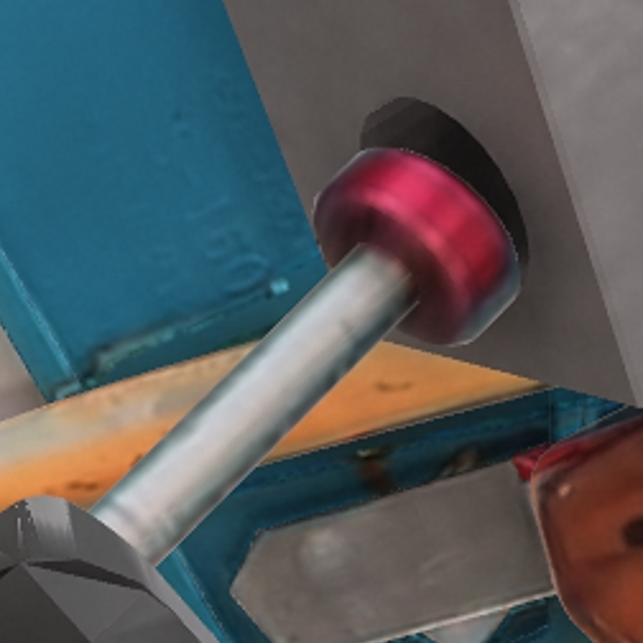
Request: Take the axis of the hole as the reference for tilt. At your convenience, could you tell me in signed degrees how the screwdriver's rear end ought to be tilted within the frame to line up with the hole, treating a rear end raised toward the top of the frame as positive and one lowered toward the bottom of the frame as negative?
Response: +11°
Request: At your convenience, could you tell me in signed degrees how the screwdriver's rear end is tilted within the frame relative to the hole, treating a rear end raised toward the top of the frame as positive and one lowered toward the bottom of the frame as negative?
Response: -11°
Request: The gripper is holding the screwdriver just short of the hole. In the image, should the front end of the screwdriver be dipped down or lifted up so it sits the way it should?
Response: down
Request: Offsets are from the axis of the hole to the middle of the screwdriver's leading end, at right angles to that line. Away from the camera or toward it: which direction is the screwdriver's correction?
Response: Away from the camera.
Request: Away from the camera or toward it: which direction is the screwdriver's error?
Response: Toward the camera.
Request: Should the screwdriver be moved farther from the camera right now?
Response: Yes
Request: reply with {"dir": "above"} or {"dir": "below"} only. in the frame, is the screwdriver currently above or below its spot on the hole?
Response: {"dir": "below"}
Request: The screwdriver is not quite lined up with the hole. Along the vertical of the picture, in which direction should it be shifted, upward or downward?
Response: Upward
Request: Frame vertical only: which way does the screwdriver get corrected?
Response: Toward the top
